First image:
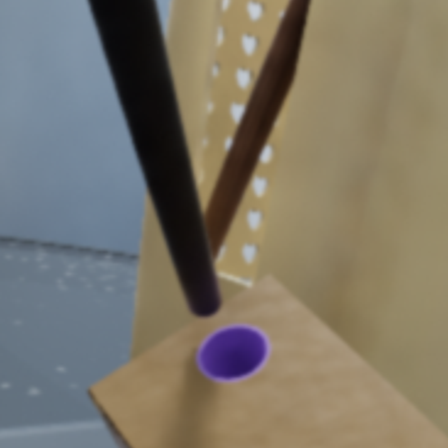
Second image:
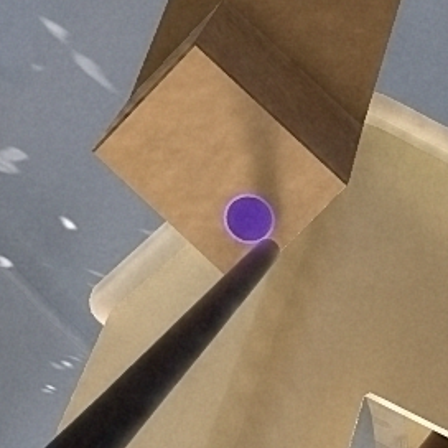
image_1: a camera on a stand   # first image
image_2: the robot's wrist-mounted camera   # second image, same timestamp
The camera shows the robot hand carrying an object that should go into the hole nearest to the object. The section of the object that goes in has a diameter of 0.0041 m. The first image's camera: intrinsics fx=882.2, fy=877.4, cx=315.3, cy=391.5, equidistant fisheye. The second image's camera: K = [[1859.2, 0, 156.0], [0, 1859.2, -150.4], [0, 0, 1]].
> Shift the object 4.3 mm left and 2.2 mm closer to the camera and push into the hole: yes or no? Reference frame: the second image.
No. Swing the object's rear end 7.3 deg right and 3.8 deg farther from the camera, pivoting on its leading end. Then make that move, and guide it straight in.
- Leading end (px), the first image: [206, 306]
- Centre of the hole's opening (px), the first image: [233, 352]
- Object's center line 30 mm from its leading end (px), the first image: [142, 76]
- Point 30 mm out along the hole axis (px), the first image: [152, 104]
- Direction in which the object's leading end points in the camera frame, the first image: [0.06, 0.51, 0.86]
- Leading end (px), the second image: [269, 249]
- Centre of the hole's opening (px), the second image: [249, 218]
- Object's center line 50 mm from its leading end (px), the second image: [177, 350]
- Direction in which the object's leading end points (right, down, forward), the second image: [0.28, -0.03, 0.96]
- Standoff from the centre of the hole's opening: 2.7 mm
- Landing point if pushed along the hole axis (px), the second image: [271, 243]
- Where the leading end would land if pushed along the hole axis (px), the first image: [212, 324]

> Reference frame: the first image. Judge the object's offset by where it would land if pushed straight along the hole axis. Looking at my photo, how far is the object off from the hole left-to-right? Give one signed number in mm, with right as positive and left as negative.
-1.1 mm
